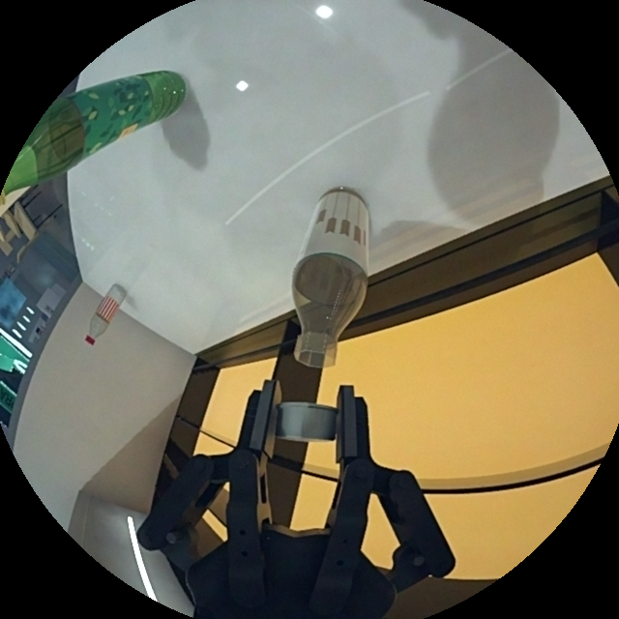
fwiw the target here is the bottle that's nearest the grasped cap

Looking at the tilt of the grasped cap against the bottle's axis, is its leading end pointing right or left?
Left
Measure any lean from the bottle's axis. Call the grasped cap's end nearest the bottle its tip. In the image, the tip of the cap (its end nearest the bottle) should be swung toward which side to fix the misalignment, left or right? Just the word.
right
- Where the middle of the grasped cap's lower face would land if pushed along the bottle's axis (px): (318, 354)
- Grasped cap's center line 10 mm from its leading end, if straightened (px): (303, 428)
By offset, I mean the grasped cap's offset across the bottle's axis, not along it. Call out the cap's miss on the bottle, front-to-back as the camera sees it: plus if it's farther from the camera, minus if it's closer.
-8 mm
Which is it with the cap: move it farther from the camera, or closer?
Move it farther from the camera, 8 mm.
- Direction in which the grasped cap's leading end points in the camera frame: [0.07, -0.80, 0.59]
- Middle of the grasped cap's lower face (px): (307, 409)
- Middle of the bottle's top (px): (315, 359)
